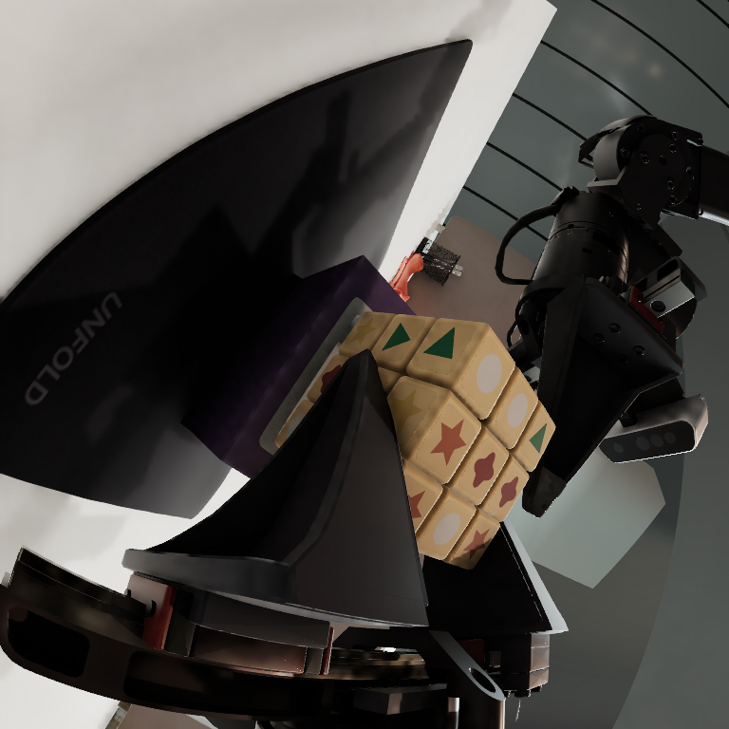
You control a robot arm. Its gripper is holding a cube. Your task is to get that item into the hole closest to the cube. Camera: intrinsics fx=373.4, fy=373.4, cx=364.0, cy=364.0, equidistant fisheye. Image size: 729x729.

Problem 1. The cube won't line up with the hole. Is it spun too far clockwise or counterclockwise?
It's spun 3° too far counterclockwise.
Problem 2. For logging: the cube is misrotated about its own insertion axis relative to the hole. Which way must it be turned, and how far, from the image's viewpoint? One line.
clockwise 3 degrees
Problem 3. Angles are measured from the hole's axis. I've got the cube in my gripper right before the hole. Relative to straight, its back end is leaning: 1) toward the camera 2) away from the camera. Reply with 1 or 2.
1
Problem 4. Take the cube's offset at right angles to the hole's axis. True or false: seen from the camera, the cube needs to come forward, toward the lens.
False
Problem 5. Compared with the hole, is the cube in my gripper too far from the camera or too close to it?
It's too close to the camera.
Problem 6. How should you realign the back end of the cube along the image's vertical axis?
Tilt it up
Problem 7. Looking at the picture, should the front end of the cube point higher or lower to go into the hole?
lower
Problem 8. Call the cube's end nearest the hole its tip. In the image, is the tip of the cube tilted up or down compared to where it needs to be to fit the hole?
up
